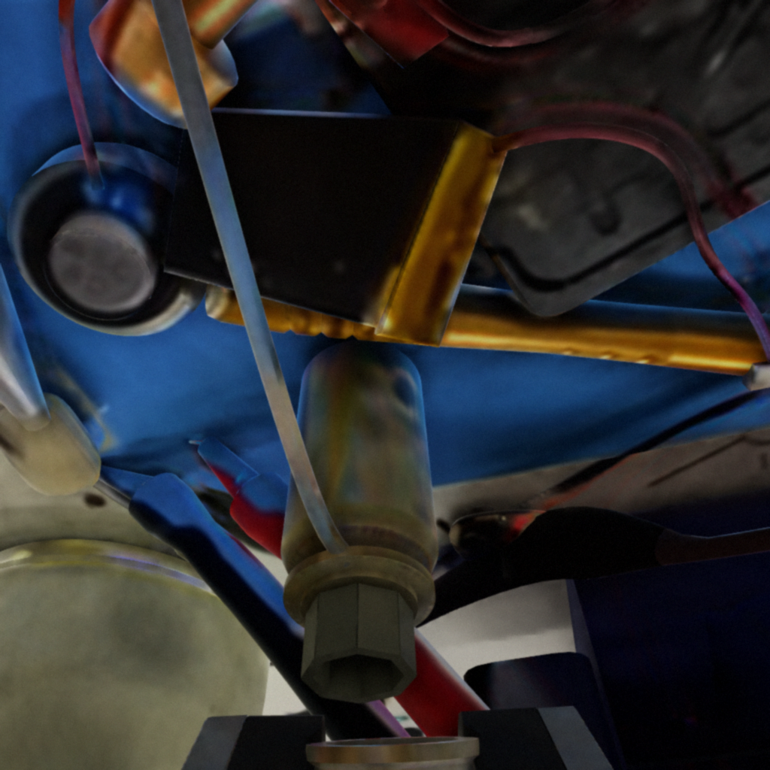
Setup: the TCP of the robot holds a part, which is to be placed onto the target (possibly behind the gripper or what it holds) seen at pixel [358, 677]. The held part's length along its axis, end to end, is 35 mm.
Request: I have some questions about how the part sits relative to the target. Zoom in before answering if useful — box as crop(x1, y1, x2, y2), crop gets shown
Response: crop(220, 420, 570, 770)
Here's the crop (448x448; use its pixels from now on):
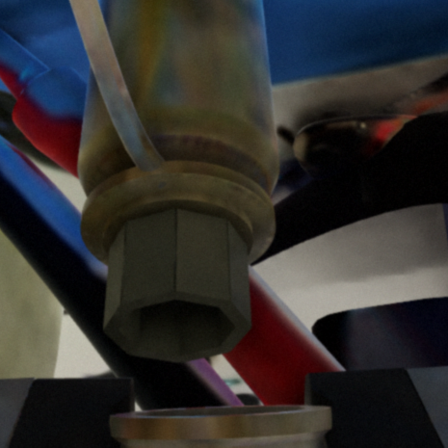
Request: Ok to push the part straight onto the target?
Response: Not yet. Swing the part's rear end 24 degrees nearer to the camera, pivoting on its leading end. Move the part 3.8 mm to the left and 2.6 mm nearer to the camera. Then slide it straight on.
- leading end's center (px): (220, 410)
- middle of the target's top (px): (177, 329)
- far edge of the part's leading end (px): (217, 406)
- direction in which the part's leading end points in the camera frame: [-0.03, -0.89, 0.45]
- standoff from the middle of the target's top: 6.2 mm
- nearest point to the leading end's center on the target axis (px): (176, 399)
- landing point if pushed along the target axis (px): (218, 341)
